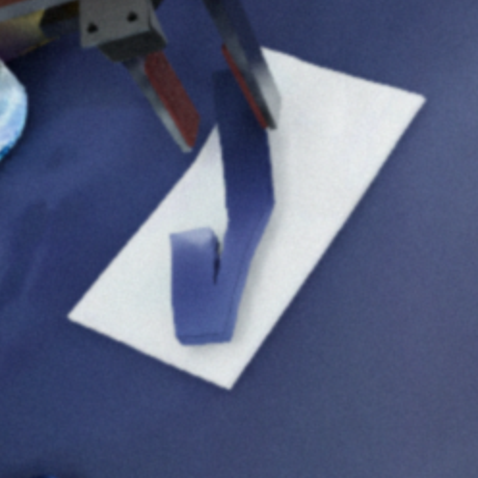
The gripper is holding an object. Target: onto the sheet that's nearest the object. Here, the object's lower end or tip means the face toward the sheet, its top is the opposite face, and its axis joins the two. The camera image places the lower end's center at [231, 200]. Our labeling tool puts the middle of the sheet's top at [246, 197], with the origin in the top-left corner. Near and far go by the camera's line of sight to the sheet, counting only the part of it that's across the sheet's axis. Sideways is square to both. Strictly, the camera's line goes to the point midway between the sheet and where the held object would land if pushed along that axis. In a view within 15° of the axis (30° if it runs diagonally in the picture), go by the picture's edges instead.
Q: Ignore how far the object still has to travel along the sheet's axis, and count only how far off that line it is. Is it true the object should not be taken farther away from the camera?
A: No

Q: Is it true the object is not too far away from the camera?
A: Yes

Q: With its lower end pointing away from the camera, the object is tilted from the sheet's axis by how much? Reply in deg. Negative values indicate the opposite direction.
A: 3

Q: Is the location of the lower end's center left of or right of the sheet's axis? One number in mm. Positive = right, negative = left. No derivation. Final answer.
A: -5.9

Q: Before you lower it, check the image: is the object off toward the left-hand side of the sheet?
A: Yes

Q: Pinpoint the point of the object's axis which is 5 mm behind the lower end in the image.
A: [226, 192]

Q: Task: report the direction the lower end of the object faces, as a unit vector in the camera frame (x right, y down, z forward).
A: [0.28, 0.53, 0.80]

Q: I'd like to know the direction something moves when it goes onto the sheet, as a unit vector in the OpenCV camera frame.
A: [0.32, 0.55, 0.77]

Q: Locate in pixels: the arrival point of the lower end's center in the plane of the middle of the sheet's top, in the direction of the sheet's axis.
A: [239, 212]

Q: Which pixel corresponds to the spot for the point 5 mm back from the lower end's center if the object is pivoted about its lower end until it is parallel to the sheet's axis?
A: [225, 192]
